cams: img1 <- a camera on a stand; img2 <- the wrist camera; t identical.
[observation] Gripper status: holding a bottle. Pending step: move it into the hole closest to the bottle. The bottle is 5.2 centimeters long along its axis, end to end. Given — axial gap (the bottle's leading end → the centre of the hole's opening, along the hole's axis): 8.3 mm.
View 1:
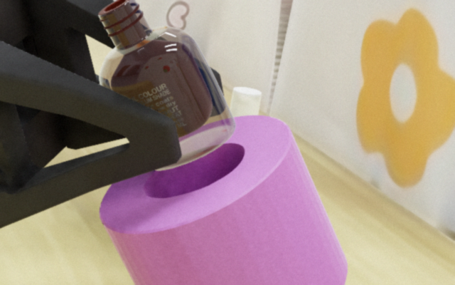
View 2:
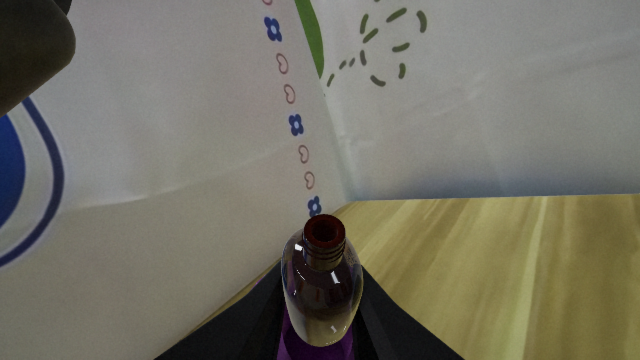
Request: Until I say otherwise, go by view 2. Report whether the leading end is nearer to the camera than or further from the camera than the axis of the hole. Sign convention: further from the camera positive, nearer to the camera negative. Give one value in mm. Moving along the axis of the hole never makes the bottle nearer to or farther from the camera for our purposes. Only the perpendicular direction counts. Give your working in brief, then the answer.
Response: View 2: leading end at (318, 304), hole at (316, 324)
View 1: leading end at (193, 147), hole at (193, 170)
Let g be the gap along the axis, d the offset away from view 2's camera, and s the offset to the right in view 2
s ≈ -0.1 mm
In view 2 it looks 7.2 mm out along the axis: 0.4 g + 0.92 d = 7.2
In view 1 it looks 6.5 mm out along the axis: 0.92 g - 0.29 d - 0.27 s = 6.5
Solving: g = 8.4 mm, d = 4.2 mm
Final answer: 4.2
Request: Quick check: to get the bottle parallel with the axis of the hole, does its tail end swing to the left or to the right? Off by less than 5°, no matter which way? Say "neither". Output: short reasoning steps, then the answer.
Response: Leading end at (318, 304)
50 mm back along its center line: (324, 234)
If it were straight, that would be at (327, 223)
The difference has a component of 1.8 px to the left
At about 3.37 px/mm, that's 1.8 / 3.37 = 0.5 mm
Its tail end leans asin(0.5 / 50) = 1° that way, so its leading end points to the right
Final answer: neither
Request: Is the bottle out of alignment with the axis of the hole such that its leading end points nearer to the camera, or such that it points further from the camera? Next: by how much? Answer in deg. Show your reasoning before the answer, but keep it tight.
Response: If it were straight, the bottle would be seen about 27° from end-on
It's seen about 22° from end-on
Its tail end leans 27 - 22 = 5° nearer to the camera, so its leading end points further from the camera
Final answer: 5° further
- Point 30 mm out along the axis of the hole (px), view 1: (155, 91)
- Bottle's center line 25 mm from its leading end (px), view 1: (157, 81)
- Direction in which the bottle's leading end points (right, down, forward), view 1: [0.45, 0.83, 0.32]
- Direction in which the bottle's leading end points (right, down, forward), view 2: [-0.04, 0.72, 0.69]
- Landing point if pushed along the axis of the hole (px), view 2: (317, 314)
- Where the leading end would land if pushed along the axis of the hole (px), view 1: (203, 169)
